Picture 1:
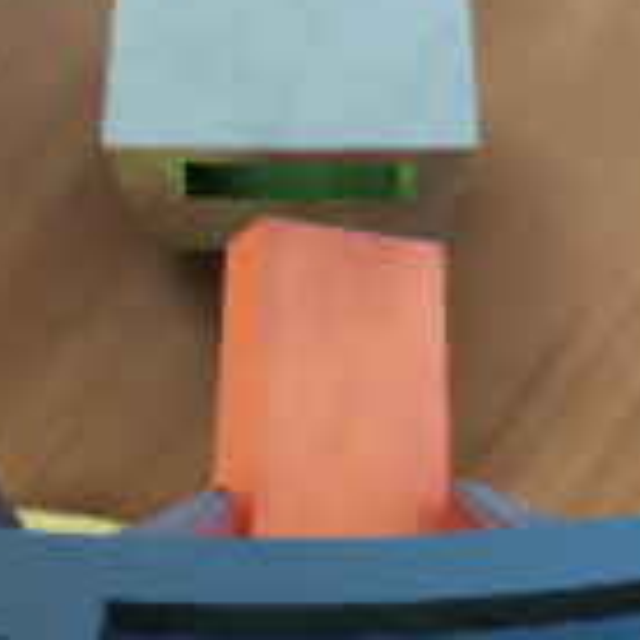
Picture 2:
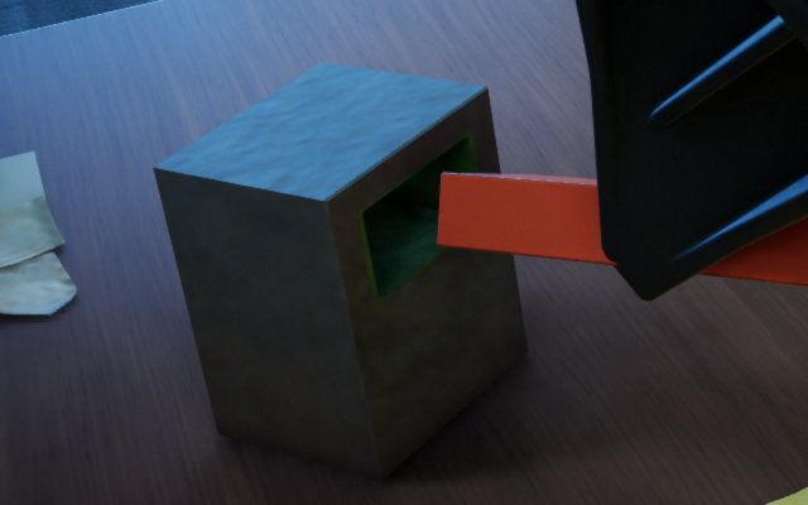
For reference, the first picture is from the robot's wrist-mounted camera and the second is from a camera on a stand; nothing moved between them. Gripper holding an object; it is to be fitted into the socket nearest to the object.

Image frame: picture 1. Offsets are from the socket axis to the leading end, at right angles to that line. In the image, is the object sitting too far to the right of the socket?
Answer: Yes
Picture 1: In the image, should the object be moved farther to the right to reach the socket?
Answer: No
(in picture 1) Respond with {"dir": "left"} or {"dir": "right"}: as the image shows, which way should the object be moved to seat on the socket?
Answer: {"dir": "left"}
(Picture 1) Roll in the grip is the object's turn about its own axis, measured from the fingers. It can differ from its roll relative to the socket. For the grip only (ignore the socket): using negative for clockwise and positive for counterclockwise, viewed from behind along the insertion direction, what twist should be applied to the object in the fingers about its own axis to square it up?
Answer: 28°
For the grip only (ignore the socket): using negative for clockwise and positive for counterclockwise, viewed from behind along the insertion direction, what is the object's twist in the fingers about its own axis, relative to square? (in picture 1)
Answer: -28°
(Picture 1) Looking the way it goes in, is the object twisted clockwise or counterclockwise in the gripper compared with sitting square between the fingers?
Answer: It's twisted clockwise in the gripper.
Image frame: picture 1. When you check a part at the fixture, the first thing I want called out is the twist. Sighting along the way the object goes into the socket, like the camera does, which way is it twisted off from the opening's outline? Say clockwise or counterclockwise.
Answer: clockwise
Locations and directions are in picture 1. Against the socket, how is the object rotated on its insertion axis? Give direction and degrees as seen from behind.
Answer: Clockwise 26°
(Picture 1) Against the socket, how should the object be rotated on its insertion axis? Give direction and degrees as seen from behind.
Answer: Anticlockwise 26°
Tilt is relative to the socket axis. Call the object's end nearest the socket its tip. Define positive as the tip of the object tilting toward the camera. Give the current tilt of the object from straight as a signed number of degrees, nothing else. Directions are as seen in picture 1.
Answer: -5
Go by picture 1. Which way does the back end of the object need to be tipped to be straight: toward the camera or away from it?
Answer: The back end needs to be tipped away from the camera.
